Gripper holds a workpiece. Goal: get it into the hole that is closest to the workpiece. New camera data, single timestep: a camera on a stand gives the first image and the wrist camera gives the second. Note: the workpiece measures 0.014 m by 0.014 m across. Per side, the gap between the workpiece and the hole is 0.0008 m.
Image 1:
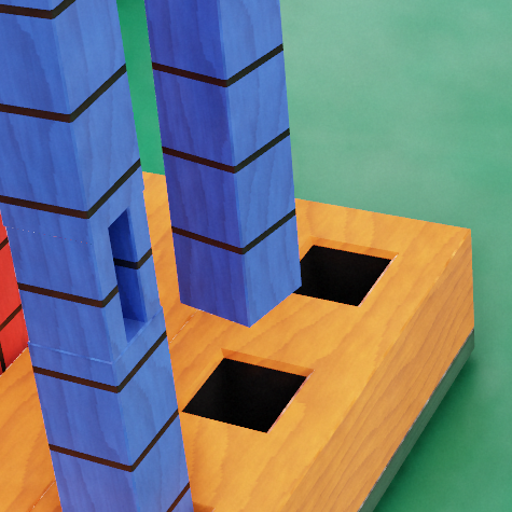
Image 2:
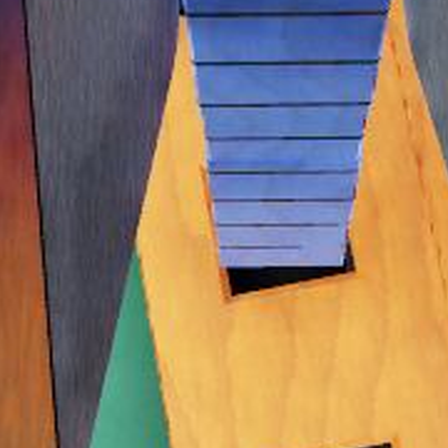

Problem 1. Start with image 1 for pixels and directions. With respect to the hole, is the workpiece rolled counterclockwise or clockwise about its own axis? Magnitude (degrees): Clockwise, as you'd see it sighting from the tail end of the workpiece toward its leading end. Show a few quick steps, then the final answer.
Across its leading end, its midline runs from (206, 283) to (276, 307)
Matched to the hole, that would run from (202, 287) to (280, 303)
So it's rolled about 10° clockwise
Answer: 10° clockwise
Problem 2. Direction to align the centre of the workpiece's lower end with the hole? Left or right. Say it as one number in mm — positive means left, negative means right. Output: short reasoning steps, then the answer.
Leading end at (241, 295), hole at (243, 389)
Gap along the axis ≈ 17.7 mm
Pushed straight in, it lands at (251, 382)
Its miss has a component of 8.4 px right
Scale that way ≈ 6.12 px/mm
Offset = 8.4 / 6.12 = 1.4 mm
Answer: 1.4
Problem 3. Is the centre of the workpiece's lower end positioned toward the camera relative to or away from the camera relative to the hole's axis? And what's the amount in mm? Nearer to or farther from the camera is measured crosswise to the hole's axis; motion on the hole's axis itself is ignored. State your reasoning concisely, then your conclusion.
Image 1: leading end at (241, 295), hole at (243, 389)
Image 2: leading end at (280, 205), hole at (281, 220)
Let g be the gap along the axis, d the offset away from image 1's camera, and s the offset to the right in image 1
s ≈ 1.4 mm
In image 1 it looks 14.9 mm out along the axis: 0.79 g + 0.62 d = 14.9
In image 2 it looks 1.7 mm out along the axis: 0.21 g - 0.75 d - 0.63 s = 1.7
Solving: g = 17.7 mm, d = 1.5 mm
Answer: 1.5 mm away
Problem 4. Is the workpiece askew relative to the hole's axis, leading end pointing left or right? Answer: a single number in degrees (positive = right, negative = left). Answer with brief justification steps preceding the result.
Leading end at (241, 295)
30 mm back along its center line: (224, 127)
If it were straight, that would be at (221, 131)
The difference has a component of 3.9 px right
At about 6.7 px/mm, that's 3.9 / 6.7 = 0.6 mm
Its tail end leans asin(0.6 / 30) = 1° that way, so its leading end points left
Answer: -1
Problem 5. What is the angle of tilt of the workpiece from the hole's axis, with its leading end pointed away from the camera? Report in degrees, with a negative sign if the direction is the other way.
-2
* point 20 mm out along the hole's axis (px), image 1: (231, 289)
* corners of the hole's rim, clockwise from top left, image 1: (222, 350), (310, 370), (267, 430), (176, 408)
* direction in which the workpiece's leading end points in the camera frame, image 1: [0.13, 0.85, 0.51]
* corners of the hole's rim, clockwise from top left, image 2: (204, 168), (333, 143), (360, 272), (228, 299)
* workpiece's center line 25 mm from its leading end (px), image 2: (281, 162)
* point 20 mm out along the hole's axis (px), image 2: (280, 183)
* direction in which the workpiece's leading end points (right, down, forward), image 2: [-0.01, 0.35, 0.94]
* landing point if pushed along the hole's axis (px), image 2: (281, 237)
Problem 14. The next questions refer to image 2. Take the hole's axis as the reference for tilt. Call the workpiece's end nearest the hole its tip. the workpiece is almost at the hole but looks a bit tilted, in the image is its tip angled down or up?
its tip is angled up.
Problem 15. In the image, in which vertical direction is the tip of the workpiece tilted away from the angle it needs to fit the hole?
Up
